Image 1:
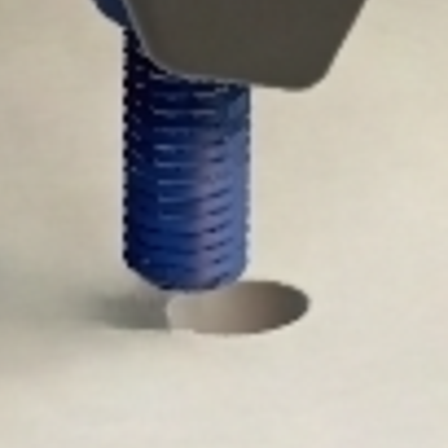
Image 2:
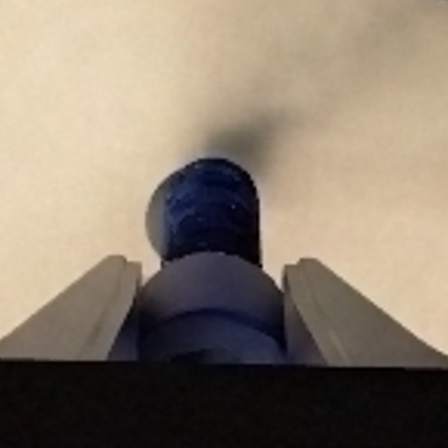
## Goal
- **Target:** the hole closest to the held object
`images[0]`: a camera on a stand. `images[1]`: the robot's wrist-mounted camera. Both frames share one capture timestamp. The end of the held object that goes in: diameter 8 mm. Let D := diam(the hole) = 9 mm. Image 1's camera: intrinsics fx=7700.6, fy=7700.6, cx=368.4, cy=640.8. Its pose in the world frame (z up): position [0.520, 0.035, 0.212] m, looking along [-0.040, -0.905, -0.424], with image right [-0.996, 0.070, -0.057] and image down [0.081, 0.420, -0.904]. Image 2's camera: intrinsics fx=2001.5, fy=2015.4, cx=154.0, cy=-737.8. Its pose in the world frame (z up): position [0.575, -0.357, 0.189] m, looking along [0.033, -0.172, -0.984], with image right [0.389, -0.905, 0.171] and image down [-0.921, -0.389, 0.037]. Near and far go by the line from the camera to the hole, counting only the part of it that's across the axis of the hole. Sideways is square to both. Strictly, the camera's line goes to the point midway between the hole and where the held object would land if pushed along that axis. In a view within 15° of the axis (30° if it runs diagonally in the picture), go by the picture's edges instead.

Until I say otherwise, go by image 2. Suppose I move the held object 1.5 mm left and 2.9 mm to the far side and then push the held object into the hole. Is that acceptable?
Not yet. Tilt the held object's rear end 10 degrees right and 5 degrees to the far side, pivoting on its leading end. Then make that move, and guide it straight in.
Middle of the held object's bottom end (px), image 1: (185, 260)
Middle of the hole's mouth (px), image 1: (237, 306)
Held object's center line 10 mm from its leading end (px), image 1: (186, 127)
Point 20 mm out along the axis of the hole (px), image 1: (217, 13)
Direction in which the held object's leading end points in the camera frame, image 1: [-0.02, 0.81, 0.59]
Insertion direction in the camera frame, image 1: [0.06, 0.90, 0.42]
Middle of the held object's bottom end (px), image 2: (211, 201)
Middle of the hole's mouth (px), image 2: (199, 217)
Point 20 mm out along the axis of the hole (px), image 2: (249, 349)
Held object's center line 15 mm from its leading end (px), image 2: (211, 297)
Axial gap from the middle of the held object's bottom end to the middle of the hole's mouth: 3.8 mm
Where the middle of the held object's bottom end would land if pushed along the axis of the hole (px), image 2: (202, 179)
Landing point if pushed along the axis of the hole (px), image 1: (189, 315)
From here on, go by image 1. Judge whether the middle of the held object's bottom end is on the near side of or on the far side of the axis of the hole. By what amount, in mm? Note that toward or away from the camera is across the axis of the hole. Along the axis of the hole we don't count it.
1.1 mm to the near side
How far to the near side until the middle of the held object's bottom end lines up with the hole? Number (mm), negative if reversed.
-1.1
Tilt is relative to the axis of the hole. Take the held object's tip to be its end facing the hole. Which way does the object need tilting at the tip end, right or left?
Right
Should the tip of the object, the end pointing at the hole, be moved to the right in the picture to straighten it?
Yes
